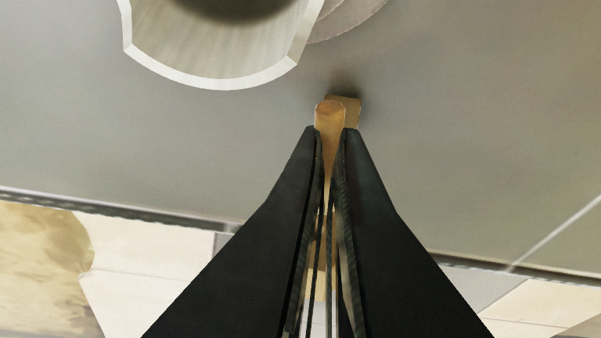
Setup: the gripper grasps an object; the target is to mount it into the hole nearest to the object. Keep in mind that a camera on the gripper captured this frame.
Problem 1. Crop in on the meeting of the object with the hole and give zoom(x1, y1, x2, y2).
zoom(240, 100, 430, 290)
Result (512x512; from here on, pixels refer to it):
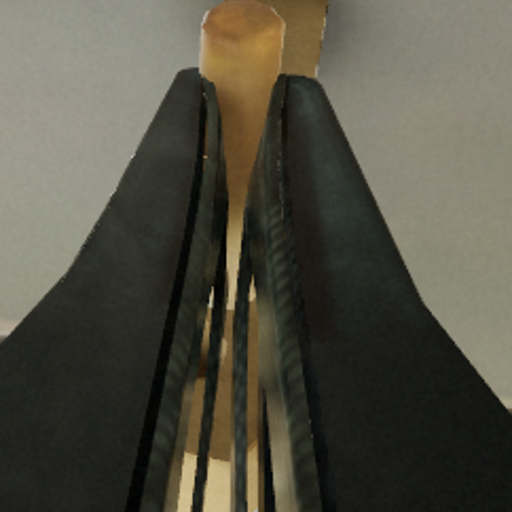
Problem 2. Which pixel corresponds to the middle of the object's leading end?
(224, 289)
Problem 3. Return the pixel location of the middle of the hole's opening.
(188, 346)
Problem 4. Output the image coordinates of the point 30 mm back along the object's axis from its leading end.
(239, 74)
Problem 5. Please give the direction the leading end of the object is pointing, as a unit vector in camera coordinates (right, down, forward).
[-0.01, 0.72, 0.69]
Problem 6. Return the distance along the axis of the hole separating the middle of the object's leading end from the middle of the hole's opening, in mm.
16.4 mm
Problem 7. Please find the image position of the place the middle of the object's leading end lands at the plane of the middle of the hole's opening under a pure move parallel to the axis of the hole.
(216, 368)
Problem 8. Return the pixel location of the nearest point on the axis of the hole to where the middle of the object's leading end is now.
(193, 267)
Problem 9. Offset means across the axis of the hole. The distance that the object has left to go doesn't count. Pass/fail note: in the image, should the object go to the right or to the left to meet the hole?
To the left
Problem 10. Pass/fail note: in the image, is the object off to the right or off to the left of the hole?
Off to the right
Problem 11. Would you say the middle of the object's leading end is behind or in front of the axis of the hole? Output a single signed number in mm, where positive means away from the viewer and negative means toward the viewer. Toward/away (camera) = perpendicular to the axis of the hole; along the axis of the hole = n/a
-2.7
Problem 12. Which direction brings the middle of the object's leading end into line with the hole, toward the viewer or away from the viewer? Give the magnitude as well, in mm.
Away, 2.7 mm
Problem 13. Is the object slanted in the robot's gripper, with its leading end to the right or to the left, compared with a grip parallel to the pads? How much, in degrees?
0°
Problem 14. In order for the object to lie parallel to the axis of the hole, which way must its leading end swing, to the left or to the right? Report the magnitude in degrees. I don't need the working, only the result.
Left, 1°
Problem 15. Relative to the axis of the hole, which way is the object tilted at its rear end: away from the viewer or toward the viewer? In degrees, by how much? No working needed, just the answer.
Away, 5°
